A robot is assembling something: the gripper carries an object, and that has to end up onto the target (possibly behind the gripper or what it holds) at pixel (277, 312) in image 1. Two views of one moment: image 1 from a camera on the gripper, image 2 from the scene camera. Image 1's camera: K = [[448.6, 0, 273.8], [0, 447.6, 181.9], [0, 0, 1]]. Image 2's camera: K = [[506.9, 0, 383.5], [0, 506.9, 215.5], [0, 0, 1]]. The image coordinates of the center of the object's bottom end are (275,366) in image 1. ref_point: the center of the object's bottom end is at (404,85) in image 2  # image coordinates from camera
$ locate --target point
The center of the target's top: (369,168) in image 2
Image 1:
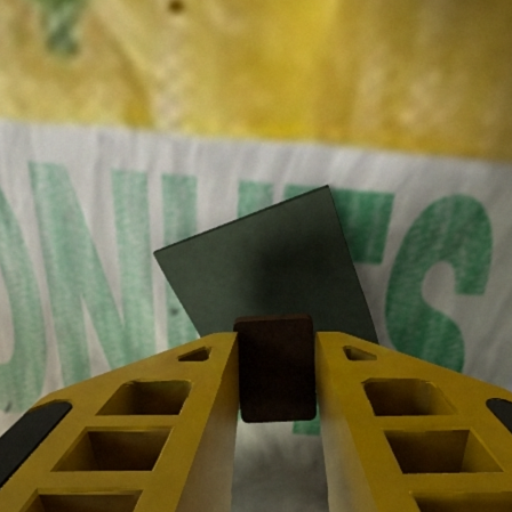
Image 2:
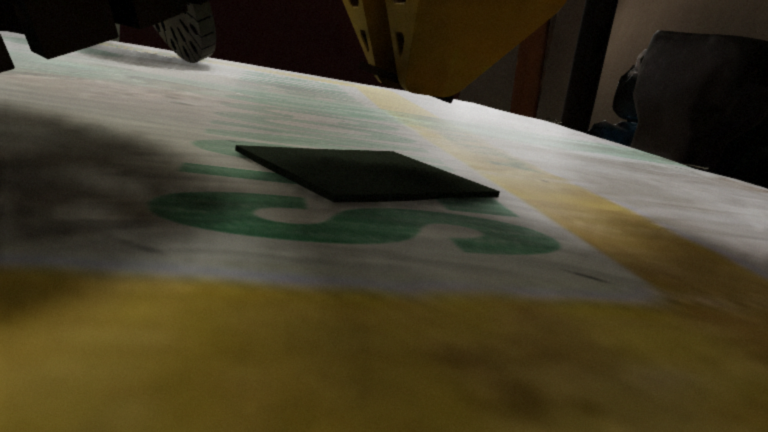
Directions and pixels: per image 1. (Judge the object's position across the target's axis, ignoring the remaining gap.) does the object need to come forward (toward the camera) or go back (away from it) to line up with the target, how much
back, 6 mm
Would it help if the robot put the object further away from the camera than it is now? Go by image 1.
Yes
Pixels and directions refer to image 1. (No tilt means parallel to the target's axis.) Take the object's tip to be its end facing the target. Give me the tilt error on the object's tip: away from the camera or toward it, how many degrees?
Away from the camera, 10°
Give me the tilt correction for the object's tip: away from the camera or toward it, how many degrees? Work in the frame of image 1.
Toward the camera, 10°
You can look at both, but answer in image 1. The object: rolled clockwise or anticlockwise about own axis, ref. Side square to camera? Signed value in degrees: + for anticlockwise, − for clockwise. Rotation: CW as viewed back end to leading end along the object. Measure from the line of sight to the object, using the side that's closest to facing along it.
3
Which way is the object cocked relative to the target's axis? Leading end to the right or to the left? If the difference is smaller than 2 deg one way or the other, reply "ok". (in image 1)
ok
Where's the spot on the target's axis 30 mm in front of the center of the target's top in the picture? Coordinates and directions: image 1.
(275,411)
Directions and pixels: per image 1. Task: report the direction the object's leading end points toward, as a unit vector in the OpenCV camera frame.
[0.00, -0.22, 0.97]
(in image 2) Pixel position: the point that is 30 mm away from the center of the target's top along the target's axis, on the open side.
(388,59)
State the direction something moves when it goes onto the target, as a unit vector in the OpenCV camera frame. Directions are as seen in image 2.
[-0.17, 0.94, 0.30]
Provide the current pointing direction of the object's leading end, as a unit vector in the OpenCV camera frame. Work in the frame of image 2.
[-0.35, 0.90, 0.25]
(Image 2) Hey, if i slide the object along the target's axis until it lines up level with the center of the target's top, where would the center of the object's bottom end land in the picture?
(388,170)
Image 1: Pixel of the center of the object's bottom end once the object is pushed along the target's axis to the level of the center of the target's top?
(277,294)
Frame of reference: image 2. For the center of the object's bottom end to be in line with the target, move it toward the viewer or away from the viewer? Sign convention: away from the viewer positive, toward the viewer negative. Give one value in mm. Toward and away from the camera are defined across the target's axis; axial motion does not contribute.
-2
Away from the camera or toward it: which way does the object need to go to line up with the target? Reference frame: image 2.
toward
